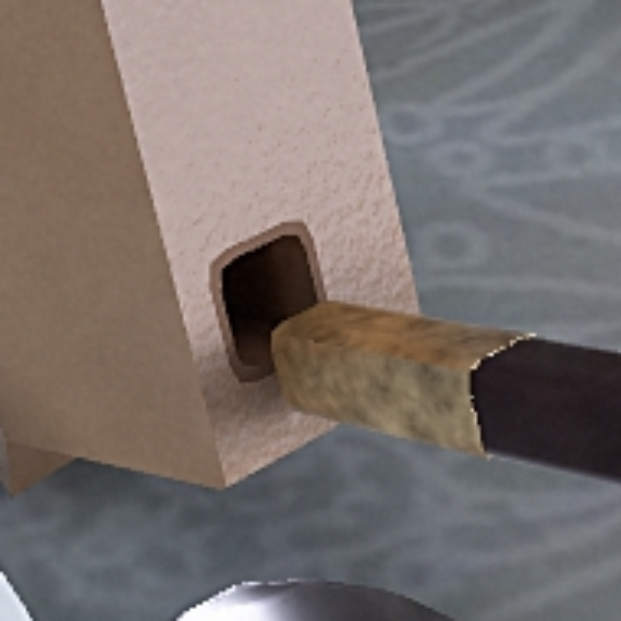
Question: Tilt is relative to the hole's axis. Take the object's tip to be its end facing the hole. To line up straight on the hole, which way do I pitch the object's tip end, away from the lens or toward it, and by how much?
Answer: Toward the lens, 2°
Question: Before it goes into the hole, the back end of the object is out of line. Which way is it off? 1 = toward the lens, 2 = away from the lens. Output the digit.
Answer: 1
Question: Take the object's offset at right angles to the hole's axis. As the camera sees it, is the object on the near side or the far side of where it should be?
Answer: the far side
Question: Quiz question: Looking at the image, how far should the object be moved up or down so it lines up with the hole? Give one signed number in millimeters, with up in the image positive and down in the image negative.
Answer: +3.5 mm
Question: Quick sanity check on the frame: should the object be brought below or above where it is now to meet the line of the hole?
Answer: Above
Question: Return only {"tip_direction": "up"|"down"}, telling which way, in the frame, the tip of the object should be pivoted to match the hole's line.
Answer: {"tip_direction": "down"}
